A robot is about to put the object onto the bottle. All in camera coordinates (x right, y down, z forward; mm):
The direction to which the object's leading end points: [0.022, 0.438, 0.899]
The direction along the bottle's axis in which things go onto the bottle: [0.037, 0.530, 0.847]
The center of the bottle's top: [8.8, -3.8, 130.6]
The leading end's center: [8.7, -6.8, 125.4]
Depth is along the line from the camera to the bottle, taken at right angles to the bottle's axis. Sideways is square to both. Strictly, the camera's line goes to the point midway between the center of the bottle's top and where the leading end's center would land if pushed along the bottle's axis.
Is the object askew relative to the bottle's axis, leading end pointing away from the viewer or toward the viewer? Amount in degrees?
away, 6 deg

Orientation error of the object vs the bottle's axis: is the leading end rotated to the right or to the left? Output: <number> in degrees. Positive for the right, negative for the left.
-1

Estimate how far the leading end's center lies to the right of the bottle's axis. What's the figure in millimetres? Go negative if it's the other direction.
0.1
